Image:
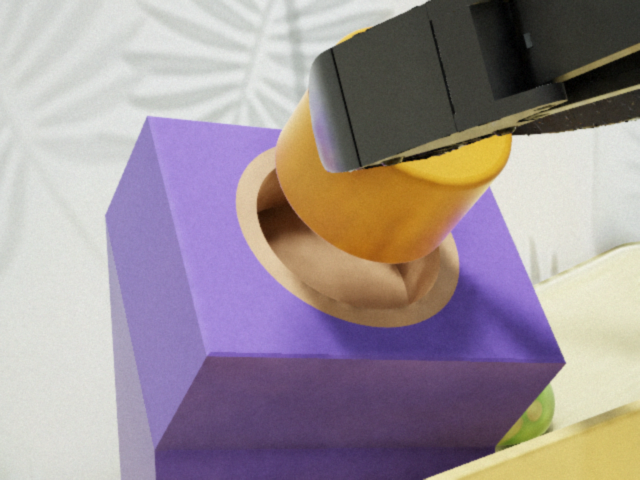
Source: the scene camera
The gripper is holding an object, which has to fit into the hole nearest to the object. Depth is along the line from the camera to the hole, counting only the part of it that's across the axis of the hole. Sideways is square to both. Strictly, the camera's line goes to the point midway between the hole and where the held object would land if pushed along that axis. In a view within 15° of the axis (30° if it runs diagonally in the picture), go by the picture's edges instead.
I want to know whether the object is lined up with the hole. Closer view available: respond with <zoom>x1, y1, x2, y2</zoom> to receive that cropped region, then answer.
<zoom>180, 30, 540, 390</zoom>
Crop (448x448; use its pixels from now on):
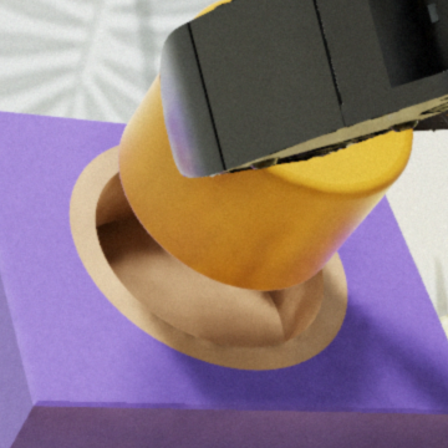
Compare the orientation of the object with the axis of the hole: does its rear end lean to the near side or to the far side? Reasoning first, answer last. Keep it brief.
Leading end at (226, 193)
10 mm back along its center line: (246, 166)
If it were straight, that would be at (245, 163)
The difference has a component of 1.9 px to the near side
At about 2.82 px/mm, that's 1.9 / 2.82 = 0.7 mm
Its rear end leans asin(0.7 / 10) = 4° that way, so its leading end points to the far side
=> near side
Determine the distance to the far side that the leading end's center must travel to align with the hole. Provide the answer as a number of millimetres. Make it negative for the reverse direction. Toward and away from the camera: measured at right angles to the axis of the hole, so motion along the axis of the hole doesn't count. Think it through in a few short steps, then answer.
Leading end at (226, 193), hole at (211, 248)
Gap along the axis ≈ 14.4 mm
Pushed straight in, it lands at (201, 235)
Its miss has a component of 6.7 px to the far side
Scale that way ≈ 2.87 px/mm
Offset = 6.7 / 2.87 = 2.3 mm
=> -2.3
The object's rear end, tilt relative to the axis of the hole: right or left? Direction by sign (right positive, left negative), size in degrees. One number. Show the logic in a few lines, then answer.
Leading end at (226, 193)
10 mm back along its center line: (246, 166)
If it were straight, that would be at (245, 163)
The difference has a component of 3.0 px right
At about 4.56 px/mm, that's 3.0 / 4.56 = 0.7 mm
Its rear end leans asin(0.7 / 10) = 4° that way, so its leading end points left
=> 4
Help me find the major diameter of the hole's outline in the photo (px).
248 px
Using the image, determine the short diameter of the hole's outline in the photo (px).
162 px
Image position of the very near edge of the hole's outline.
(167, 322)
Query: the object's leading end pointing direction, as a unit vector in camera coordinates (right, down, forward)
[-0.41, 0.56, 0.72]
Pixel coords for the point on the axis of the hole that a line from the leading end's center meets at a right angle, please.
(237, 207)
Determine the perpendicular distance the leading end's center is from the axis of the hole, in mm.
4.2 mm
